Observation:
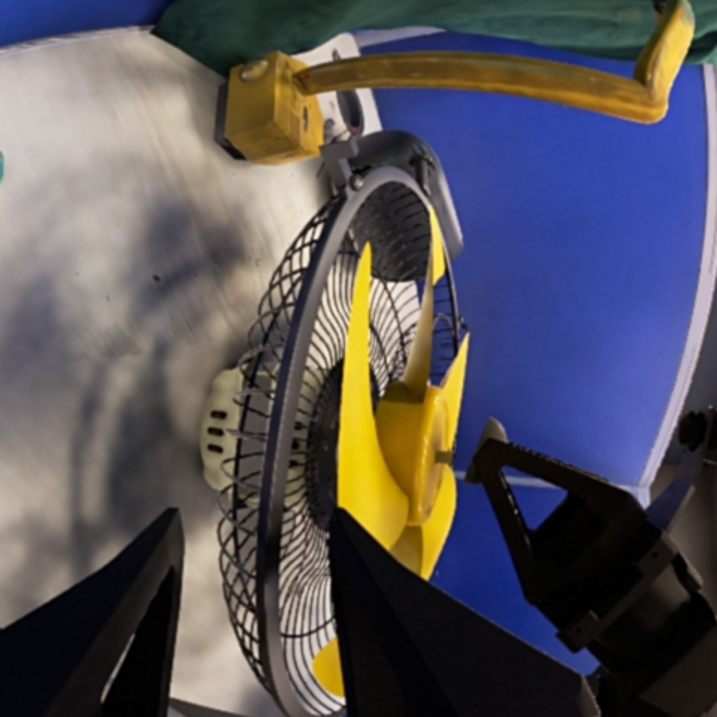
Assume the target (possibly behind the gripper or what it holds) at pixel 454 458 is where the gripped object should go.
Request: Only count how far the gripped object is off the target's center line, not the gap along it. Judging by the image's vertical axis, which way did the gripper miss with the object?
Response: Up
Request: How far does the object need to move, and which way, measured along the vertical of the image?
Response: 6.0 mm toward the bottom
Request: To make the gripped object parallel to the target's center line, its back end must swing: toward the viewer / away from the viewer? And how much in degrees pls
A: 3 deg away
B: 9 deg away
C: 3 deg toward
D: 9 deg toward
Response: C
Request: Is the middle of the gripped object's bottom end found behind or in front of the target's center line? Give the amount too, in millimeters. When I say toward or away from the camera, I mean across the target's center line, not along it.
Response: Hard to tell from this view: somewhere between 6.0 mm in front and 18.0 mm behind. A closer look or another angle would help.
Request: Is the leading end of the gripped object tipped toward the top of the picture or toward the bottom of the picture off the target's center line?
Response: Up
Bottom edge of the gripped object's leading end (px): (463, 482)
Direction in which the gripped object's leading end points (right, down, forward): [-0.78, -0.32, 0.53]
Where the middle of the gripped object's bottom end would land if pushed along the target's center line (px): (455, 447)
